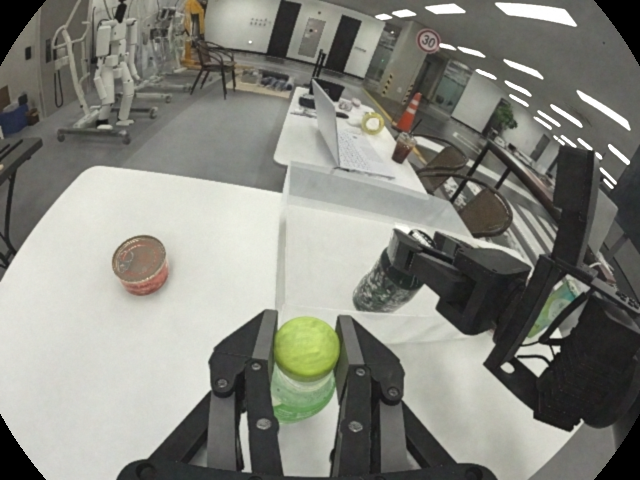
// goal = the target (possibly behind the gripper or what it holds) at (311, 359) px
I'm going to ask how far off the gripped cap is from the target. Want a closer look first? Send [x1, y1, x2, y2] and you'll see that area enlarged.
[250, 320, 370, 440]
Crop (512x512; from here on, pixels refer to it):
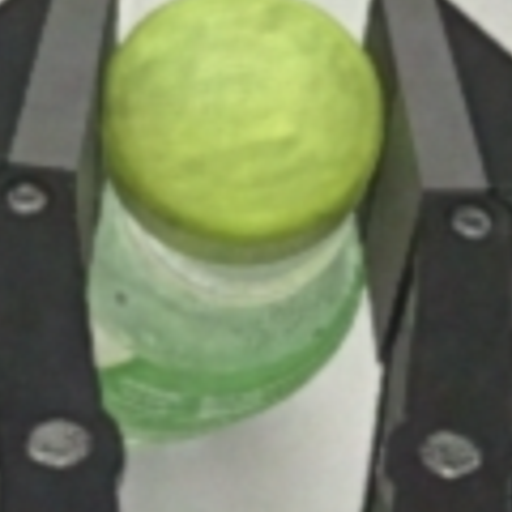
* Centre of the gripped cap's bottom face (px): (237,138)
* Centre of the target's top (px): (263,169)
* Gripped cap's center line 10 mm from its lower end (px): (242,107)
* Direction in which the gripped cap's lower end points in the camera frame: [-0.10, 0.71, 0.70]
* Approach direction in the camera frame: [-0.28, 0.68, 0.68]
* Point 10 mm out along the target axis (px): (284,145)
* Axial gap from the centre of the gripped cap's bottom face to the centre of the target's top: 13.8 mm
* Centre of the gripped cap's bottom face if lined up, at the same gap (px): (293,135)
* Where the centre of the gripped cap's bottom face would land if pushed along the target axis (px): (211,171)
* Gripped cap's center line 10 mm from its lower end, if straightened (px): (259,109)
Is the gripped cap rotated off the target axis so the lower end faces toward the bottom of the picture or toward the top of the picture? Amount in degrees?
1° down
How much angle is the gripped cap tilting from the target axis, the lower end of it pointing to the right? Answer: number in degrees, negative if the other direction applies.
10
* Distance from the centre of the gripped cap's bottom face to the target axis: 6.6 mm
